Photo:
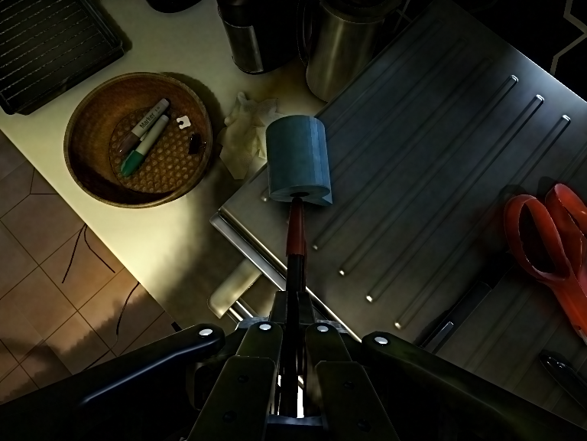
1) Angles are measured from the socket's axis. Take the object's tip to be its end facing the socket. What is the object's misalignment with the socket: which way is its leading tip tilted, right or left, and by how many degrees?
Right, 6.2 degrees

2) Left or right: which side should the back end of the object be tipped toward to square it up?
Right

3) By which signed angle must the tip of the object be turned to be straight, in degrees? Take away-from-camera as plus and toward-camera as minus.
-13.9°

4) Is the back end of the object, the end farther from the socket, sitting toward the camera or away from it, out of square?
Toward the camera

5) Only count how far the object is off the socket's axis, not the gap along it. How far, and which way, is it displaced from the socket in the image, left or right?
1.9 mm left

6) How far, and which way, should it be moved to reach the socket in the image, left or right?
1.9 mm right
